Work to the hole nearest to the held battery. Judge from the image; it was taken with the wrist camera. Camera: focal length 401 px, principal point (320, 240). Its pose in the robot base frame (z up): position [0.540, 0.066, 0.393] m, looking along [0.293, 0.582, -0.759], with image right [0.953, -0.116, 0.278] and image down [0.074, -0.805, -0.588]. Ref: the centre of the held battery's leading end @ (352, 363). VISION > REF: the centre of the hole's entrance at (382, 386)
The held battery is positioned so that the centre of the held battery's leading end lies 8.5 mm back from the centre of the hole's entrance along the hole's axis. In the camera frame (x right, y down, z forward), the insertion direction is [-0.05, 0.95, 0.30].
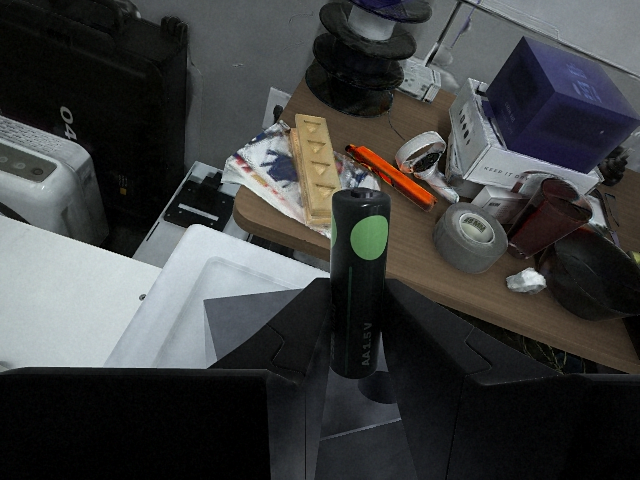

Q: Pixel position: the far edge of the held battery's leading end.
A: (355, 348)

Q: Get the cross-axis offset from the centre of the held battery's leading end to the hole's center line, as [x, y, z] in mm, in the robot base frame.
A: [9.7, -0.1, 1.4]

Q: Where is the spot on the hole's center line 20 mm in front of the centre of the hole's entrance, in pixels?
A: (389, 326)

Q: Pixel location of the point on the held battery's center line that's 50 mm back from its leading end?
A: (361, 192)

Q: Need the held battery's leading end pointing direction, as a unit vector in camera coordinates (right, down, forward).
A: [-0.01, 0.93, 0.37]

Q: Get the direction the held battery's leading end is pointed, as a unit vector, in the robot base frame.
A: [0.17, -0.53, -0.83]

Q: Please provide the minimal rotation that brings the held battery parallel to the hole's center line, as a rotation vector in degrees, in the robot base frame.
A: [-3, 2, -2]

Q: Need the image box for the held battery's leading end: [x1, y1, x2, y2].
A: [328, 348, 378, 381]

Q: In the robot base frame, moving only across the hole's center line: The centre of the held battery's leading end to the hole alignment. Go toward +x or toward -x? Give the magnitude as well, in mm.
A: +x, 9.7 mm

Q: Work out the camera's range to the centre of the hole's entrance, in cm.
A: 12.7 cm

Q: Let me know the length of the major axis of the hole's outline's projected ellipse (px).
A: 52 px

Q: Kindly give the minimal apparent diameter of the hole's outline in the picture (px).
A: 32 px

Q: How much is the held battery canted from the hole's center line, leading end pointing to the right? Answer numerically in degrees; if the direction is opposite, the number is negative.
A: +2

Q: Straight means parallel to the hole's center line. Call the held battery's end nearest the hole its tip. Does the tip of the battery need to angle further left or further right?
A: Further left

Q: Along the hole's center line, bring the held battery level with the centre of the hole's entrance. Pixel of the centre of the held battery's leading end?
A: (350, 388)

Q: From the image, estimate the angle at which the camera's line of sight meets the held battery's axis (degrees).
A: 51 degrees

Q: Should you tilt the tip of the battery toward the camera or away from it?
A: toward

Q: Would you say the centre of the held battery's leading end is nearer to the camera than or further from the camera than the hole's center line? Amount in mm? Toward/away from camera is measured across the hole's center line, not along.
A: Nearer, 3.4 mm

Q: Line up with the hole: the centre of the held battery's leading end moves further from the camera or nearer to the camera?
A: Further

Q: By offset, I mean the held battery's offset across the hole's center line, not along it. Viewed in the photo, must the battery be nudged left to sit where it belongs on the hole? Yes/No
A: No

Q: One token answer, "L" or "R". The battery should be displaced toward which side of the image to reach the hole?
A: R
